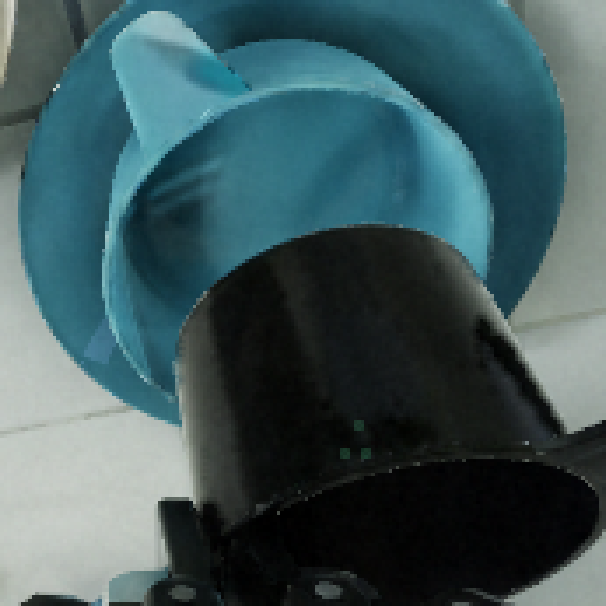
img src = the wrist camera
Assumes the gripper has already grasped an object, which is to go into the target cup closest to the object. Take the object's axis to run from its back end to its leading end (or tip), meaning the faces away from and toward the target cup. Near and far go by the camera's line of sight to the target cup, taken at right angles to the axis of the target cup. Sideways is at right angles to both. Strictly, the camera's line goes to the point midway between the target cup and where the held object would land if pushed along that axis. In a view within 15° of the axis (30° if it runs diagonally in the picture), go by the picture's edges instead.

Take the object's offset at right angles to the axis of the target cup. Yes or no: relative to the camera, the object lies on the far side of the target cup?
Yes
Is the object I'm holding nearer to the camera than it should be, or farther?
It's farther than it should be.
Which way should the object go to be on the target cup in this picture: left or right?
left
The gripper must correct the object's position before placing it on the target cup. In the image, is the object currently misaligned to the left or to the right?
To the right
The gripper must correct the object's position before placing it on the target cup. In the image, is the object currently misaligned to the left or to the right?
To the right
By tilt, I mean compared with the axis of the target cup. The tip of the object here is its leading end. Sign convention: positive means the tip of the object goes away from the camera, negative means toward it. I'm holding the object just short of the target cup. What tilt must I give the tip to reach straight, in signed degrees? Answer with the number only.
16
